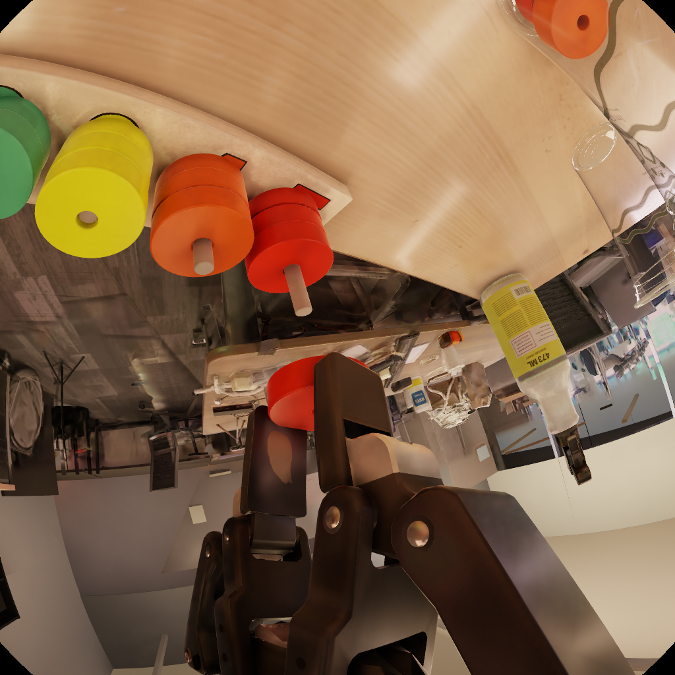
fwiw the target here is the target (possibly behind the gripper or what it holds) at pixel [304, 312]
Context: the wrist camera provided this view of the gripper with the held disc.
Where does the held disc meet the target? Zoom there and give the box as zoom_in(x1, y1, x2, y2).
zoom_in(240, 290, 390, 440)
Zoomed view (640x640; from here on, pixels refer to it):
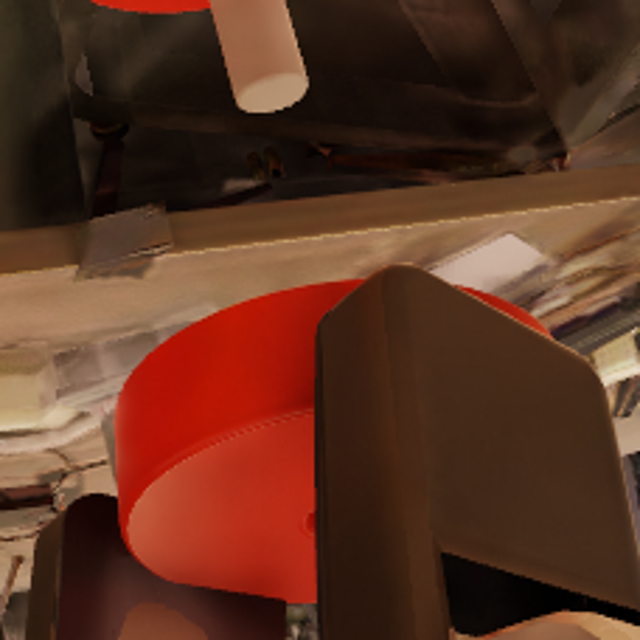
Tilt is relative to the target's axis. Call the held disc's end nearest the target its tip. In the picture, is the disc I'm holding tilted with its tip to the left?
No
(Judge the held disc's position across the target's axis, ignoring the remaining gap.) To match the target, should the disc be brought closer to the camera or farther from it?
Farther
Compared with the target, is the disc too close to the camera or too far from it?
Too close
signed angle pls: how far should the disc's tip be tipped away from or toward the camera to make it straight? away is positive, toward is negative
-16.3°
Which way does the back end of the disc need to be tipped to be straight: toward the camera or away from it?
The back end needs to be tipped away from the camera.
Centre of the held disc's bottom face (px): [339, 404]
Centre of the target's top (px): [273, 96]
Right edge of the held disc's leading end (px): [560, 362]
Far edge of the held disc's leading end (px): [361, 497]
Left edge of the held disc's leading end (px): [122, 443]
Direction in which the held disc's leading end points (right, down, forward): [-0.16, -0.78, 0.60]
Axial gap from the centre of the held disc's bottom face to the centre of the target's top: 29 mm
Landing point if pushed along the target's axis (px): [251, 92]
